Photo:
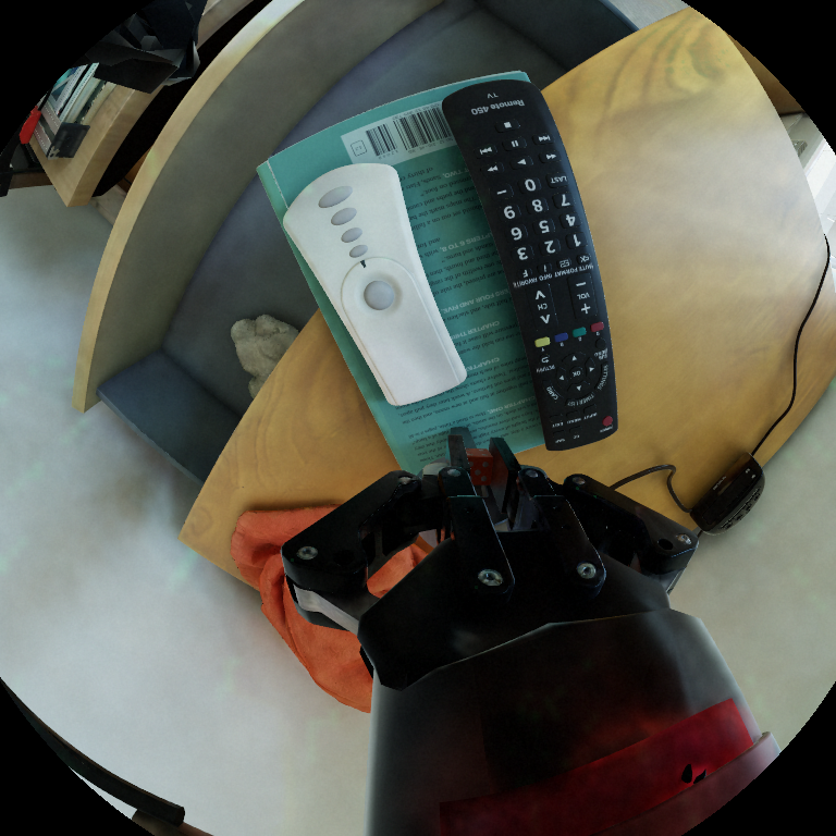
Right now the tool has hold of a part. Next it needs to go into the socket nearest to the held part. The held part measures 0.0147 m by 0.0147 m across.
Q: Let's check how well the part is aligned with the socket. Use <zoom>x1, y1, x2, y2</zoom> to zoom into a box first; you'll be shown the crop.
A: <zoom>420, 430, 530, 540</zoom>
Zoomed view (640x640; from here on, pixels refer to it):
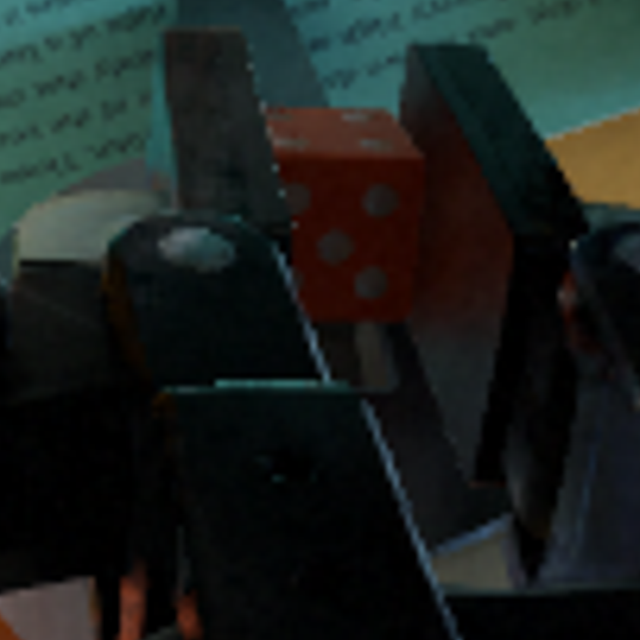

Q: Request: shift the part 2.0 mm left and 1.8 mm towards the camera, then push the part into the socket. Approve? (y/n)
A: No. Swing the part's back end 18° towards the camera, pivoting on its leading end. Then make that move, and push it straight in.

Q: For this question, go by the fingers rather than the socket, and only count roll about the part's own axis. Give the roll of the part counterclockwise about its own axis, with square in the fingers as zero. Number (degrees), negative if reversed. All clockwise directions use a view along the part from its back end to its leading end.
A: 0
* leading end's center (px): [310, 290]
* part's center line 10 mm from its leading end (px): [321, 182]
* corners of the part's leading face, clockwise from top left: [218, 258], [377, 261], [409, 324], [238, 321]
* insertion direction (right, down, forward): [0.04, 0.87, 0.49]
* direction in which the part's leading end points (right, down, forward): [-0.04, 0.98, 0.21]
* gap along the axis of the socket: 2.8 mm
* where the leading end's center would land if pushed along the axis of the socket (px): [309, 314]
